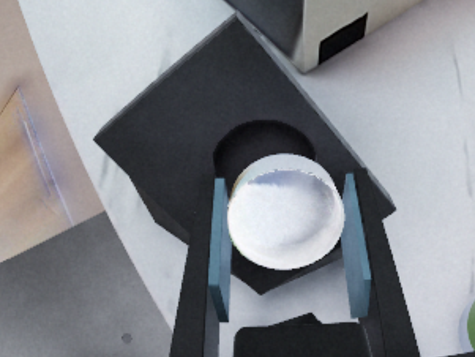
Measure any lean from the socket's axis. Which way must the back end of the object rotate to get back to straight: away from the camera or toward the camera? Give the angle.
Away from the camera, 5°

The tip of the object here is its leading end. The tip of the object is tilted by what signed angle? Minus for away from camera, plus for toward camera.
-5°

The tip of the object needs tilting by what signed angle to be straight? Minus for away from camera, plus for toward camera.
+5°

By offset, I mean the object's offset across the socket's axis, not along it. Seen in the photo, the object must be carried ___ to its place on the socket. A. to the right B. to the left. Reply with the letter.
B

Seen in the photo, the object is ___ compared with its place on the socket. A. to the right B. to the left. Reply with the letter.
A

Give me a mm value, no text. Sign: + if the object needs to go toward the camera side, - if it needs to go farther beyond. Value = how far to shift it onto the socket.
6
